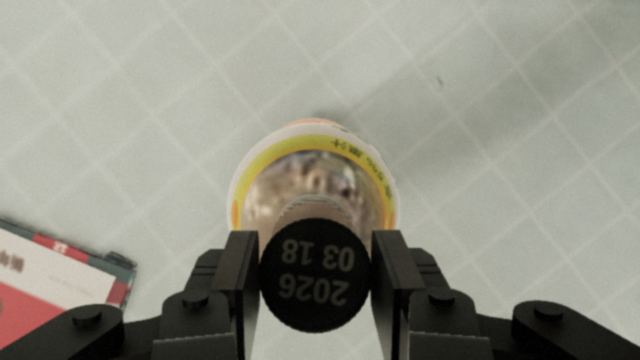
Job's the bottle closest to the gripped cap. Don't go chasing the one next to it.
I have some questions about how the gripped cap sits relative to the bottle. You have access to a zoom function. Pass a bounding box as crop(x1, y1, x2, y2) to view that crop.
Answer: crop(190, 140, 410, 360)
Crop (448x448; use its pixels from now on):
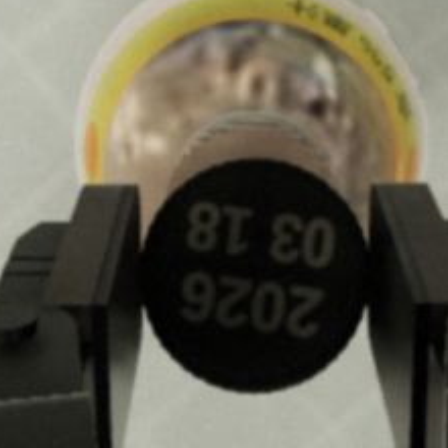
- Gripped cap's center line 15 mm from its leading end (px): x=255, y=270
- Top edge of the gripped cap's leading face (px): x=254, y=164
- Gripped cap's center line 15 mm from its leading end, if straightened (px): x=255, y=309
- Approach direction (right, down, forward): [-0.02, -0.11, 0.99]
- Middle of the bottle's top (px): x=252, y=215
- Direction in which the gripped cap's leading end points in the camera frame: [-0.02, 0.20, 0.98]
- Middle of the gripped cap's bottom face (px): x=254, y=276
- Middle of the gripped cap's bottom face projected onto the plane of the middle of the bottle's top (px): x=253, y=258
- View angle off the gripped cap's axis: 3°
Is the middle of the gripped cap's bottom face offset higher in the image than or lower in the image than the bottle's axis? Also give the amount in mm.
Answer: Lower, 6 mm
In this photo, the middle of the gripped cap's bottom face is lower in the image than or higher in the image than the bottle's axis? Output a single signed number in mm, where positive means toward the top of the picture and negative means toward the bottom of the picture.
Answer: -6
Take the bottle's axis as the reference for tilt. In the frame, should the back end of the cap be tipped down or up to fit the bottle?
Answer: down
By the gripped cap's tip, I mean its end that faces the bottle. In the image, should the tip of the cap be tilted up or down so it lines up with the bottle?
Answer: up
